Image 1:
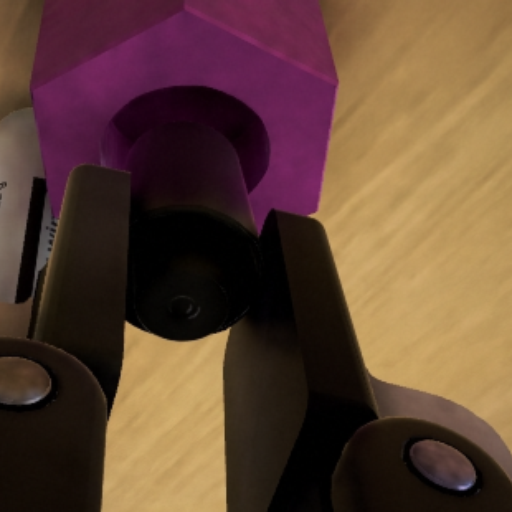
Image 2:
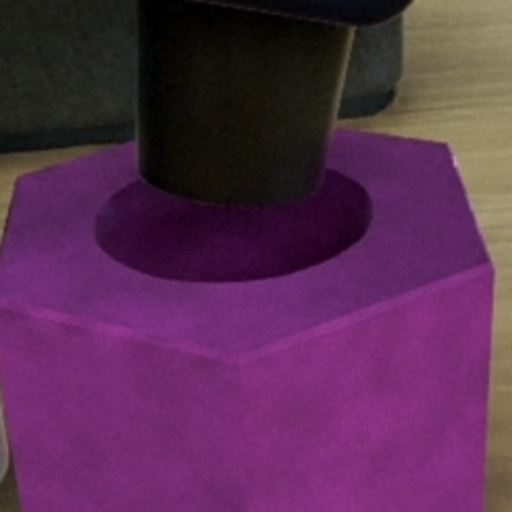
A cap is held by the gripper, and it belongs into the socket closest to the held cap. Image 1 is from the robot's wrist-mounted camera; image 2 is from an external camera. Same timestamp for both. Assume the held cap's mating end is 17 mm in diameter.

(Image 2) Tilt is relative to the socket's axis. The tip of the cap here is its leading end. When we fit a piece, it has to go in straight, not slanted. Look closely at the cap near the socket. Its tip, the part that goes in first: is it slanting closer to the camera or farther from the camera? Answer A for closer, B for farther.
A

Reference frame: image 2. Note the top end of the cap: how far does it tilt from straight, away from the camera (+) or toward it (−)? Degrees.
6°

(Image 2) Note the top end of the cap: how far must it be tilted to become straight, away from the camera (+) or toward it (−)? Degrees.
-6°

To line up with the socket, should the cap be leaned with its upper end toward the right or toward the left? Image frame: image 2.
Its upper end should be leaned toward the left.
